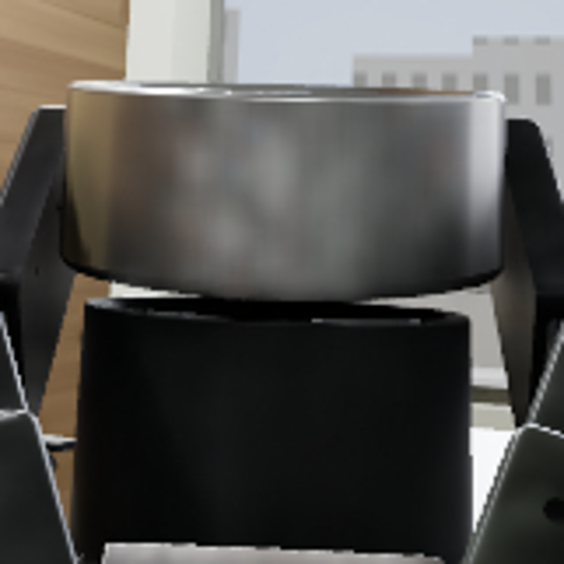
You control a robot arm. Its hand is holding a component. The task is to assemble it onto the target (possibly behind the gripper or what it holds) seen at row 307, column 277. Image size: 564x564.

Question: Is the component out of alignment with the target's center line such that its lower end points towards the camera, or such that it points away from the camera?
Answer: Away
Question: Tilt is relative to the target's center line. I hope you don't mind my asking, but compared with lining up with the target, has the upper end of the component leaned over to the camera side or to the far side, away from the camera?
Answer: Camera side
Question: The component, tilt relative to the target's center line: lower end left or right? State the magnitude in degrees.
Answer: Right, 1°
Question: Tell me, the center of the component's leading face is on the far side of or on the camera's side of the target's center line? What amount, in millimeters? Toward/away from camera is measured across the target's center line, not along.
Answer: Can't tell exactly from this view: probably between 11.0 mm to the camera's side and 19.0 mm to the far side. I'd look again from closer, or from another side.
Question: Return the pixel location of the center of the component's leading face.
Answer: (281, 264)
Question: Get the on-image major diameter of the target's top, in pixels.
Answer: 387 px
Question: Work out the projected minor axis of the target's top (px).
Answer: 24 px
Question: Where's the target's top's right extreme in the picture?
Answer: (471, 315)
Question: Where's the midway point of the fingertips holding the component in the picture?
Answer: (285, 164)
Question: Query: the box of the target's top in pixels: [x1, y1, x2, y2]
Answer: [85, 294, 472, 323]
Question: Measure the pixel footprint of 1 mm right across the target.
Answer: 7.9
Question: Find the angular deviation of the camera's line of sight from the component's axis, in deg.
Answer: 82°
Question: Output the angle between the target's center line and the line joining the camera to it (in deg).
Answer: 87°
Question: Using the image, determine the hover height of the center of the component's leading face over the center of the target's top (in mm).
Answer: 5.2 mm
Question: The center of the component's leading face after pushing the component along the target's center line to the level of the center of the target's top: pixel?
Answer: (280, 307)
